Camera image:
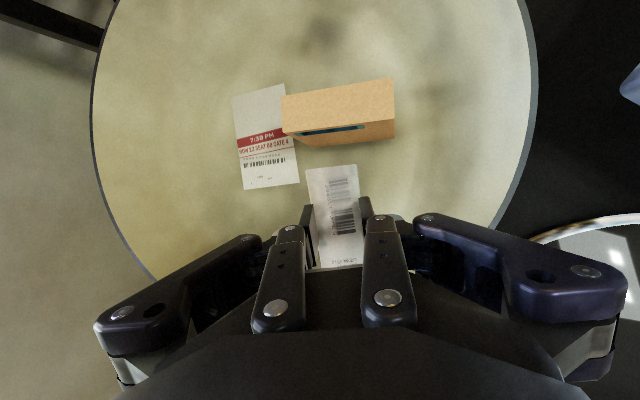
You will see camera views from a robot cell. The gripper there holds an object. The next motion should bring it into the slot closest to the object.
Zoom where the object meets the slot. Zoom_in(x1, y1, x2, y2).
zoom_in(190, 20, 450, 280)
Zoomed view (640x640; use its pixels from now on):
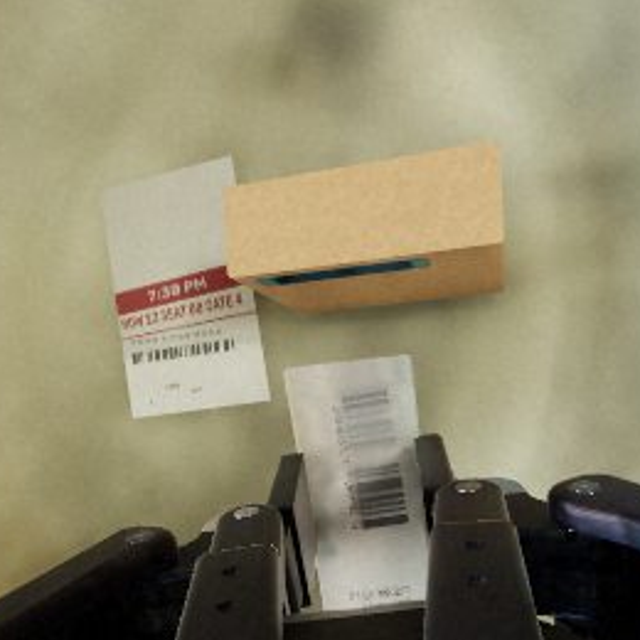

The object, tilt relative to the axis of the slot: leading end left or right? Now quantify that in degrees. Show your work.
Leading end at (346, 360)
50 mm back along its center line: (370, 561)
If it were straight, that would be at (357, 568)
The difference has a component of 13.7 px right
At about 4.1 px/mm, that's 13.7 / 4.1 = 3.3 mm
Its tail end leans asin(3.3 / 50) = 4° that way, so its leading end points left
Answer: 4° left

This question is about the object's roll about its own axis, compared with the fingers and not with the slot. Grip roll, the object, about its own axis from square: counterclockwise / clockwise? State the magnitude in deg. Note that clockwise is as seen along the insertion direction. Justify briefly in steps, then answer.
Across its leading end, its midline runs from (284, 368) to (409, 351)
Square in the fingers, that would run from (283, 368) to (409, 352)
So it's rolled about 2° counterclockwise
Answer: 2° counterclockwise

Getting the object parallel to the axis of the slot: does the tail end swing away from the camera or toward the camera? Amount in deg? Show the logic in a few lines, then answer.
If it were straight, the object would be seen about 84° from end-on
It's seen about 90° from end-on
Its tail end leans 90 - 84 = 6° away from the camera, so its leading end points toward the camera
Answer: 6° toward

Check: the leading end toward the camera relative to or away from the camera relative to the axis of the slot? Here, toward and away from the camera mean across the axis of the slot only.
Toward

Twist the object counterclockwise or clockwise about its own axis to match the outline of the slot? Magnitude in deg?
10° counterclockwise

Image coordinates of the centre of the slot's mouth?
(341, 273)

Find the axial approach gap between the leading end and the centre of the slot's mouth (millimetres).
23.0

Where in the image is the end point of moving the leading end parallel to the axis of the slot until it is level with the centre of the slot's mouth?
(340, 263)

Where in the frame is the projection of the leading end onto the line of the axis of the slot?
(346, 364)
